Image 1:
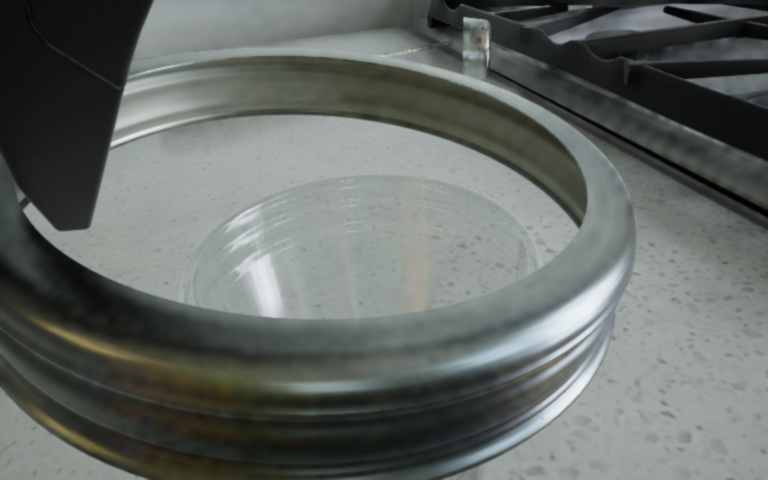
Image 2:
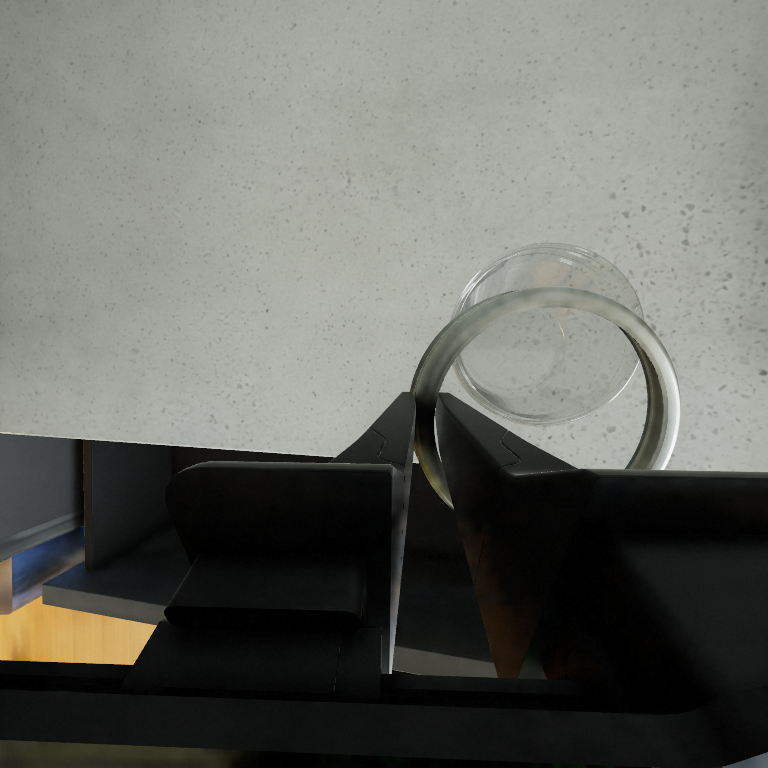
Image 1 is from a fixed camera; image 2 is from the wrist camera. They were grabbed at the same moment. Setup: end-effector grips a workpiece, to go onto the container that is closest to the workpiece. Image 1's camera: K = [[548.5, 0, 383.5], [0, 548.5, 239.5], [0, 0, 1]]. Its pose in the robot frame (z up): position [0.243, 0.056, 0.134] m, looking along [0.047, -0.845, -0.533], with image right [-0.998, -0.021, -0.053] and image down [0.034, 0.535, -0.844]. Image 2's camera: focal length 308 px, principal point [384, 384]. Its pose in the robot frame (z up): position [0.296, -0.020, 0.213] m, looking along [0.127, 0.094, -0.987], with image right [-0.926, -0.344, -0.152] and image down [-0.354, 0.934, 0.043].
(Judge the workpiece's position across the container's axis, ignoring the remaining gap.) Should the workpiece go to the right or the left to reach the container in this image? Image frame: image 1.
The right
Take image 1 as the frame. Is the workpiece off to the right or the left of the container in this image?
The left
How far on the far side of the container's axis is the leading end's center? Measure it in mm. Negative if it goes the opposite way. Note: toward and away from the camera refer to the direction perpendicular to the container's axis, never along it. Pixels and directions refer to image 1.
-33.9
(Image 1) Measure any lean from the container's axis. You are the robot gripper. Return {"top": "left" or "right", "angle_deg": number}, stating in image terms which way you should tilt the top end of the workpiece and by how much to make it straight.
{"top": "left", "angle_deg": 8}
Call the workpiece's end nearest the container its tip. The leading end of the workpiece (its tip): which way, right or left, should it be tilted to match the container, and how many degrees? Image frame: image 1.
Right, 8°
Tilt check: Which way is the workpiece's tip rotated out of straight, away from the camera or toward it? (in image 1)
The tip is rotated 4° away from the camera.
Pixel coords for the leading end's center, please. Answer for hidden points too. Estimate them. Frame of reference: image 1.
[317, 226]
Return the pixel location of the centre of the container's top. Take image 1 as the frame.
[360, 247]
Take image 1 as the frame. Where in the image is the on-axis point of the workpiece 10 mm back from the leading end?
[319, 170]
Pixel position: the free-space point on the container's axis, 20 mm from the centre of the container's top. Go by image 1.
[353, 170]
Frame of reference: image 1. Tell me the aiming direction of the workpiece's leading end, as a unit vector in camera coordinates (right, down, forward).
[-0.10, 0.81, 0.57]
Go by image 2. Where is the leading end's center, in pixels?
[527, 412]
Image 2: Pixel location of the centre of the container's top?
[544, 335]
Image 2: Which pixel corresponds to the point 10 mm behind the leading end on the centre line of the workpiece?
[540, 418]
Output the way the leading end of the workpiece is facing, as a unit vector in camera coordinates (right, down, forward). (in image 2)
[0.03, -0.14, 0.99]
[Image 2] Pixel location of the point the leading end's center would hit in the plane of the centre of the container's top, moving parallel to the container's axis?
[509, 404]
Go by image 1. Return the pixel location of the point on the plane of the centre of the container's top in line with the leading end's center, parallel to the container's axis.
[334, 352]
